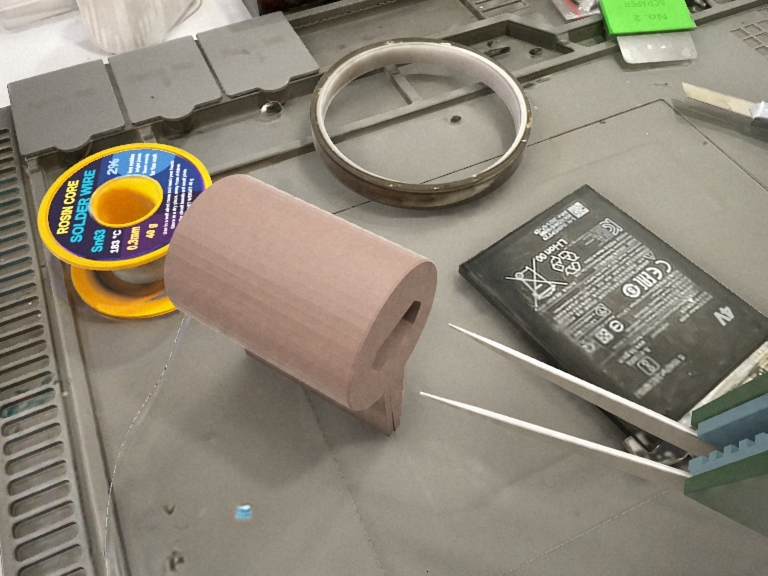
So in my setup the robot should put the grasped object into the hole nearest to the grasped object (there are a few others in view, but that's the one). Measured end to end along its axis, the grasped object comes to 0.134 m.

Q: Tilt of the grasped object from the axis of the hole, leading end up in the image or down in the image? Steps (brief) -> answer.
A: Leading end at [434, 357]
50 mm back along its center line: [646, 444]
If it were straight, that would be at [646, 467]
The difference has a component of 20.9 px up in the image
At about 4.71 px/mm, that's 20.9 / 4.71 = 4.4 mm
Its rear end leans asin(4.4 / 50) = 5° that way, so its leading end points down in the image
Answer: Down
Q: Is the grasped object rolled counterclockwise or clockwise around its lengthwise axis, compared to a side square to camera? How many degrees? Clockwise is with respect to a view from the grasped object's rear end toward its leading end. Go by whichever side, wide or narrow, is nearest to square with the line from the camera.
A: Clockwise, 24°
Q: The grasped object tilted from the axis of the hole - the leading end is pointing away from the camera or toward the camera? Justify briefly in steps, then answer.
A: If it were straight, the grasped object would be seen about 77° from end-on
It's seen about 88° from end-on
Its rear end leans 88 - 77 = 11° away from the camera, so its leading end points toward the camera
Answer: Toward
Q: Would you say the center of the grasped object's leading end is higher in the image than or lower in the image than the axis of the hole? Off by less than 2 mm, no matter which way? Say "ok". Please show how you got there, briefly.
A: Leading end at [434, 357], hole at [396, 336]
Gap along the axis ≈ 10.4 mm
Pushed straight in, it lands at [396, 337]
Its miss has a component of 1.0 px down in the image
Scale that way ≈ 4.24 px/mm
Offset = 1.0 / 4.24 = 0.2 mm
Answer: ok
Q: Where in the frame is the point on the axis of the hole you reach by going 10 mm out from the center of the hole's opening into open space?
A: [433, 355]
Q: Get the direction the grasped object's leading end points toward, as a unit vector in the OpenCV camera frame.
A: [-0.92, -0.37, 0.15]
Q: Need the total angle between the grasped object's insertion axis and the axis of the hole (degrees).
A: 12°
